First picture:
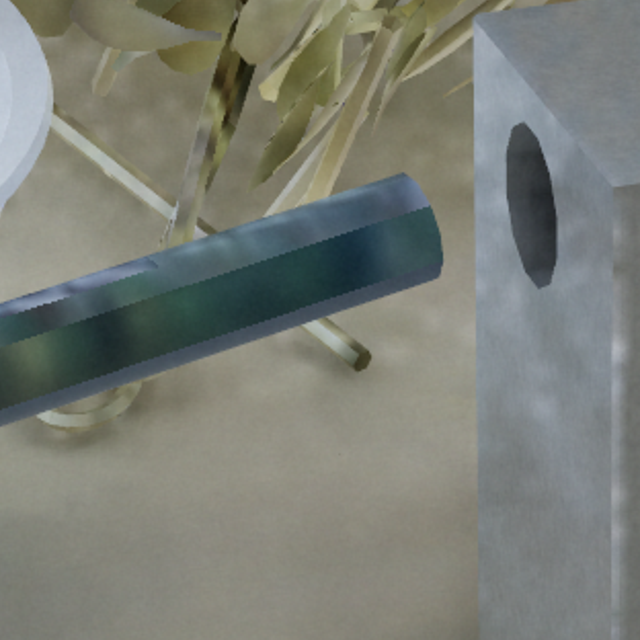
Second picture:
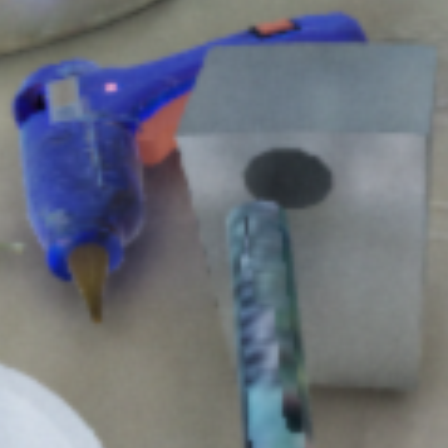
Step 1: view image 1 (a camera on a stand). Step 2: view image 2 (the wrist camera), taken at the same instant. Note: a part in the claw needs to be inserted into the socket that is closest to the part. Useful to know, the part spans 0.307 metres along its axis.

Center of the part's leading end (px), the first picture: [416, 227]

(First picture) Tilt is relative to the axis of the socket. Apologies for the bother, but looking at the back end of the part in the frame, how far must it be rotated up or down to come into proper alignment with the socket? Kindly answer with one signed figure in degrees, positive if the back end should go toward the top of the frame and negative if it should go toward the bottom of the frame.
+10°

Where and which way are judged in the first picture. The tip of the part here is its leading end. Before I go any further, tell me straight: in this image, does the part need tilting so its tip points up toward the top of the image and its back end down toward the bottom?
No
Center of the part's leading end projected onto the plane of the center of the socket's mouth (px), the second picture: [264, 190]
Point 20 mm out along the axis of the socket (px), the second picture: [272, 245]
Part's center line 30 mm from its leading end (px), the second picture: [269, 342]

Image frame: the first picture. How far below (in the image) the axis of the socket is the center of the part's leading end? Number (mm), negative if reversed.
1

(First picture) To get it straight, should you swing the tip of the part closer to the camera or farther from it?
closer

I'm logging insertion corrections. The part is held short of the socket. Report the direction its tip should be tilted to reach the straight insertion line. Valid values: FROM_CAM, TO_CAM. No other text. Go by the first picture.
TO_CAM
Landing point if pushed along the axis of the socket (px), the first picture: [517, 213]
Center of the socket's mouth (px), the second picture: [288, 179]
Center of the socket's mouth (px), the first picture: [531, 205]

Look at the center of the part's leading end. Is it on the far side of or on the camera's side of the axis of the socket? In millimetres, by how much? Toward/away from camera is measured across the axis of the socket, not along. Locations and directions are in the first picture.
Far side, 5 mm

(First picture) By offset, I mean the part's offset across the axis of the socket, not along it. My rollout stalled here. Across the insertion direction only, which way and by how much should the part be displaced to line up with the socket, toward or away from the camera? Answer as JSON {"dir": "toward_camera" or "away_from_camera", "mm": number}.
{"dir": "toward_camera", "mm": 5}
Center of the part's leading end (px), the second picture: [257, 220]
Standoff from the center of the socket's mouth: 10 mm

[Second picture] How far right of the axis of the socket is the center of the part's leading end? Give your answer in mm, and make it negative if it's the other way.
-3

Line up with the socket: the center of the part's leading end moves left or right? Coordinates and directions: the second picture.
Right
